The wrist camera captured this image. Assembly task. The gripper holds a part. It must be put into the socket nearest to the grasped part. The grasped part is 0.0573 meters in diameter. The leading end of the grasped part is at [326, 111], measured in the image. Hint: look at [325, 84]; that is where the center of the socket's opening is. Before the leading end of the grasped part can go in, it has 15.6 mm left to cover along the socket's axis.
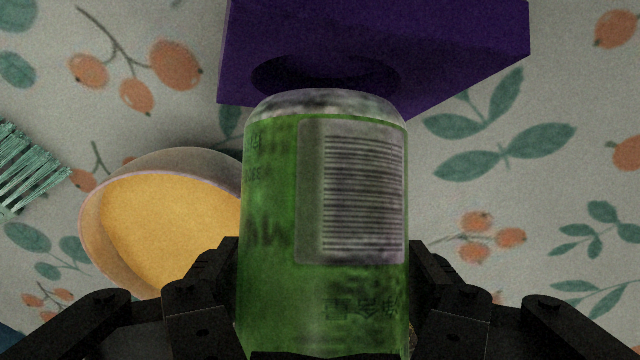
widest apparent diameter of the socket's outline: 151 px
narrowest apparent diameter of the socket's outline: 55 px
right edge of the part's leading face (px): [396, 112]
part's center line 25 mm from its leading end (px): [324, 180]
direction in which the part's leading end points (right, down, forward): [0.02, -0.99, 0.13]
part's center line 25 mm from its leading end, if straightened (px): [324, 180]
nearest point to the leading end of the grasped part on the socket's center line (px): [324, 122]
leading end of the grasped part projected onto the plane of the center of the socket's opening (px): [327, 69]

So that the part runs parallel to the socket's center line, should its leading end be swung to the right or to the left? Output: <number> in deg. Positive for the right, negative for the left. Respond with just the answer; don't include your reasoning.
0

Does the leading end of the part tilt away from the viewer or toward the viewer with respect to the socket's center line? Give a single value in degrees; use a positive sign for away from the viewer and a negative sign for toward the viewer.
0

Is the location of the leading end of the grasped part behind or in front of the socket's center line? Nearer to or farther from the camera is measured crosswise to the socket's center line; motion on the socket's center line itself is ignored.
in front

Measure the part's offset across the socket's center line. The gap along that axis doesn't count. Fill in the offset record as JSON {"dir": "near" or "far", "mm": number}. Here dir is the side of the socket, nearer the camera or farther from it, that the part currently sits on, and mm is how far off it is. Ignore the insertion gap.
{"dir": "near", "mm": 15.1}
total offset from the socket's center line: 0.0151 m
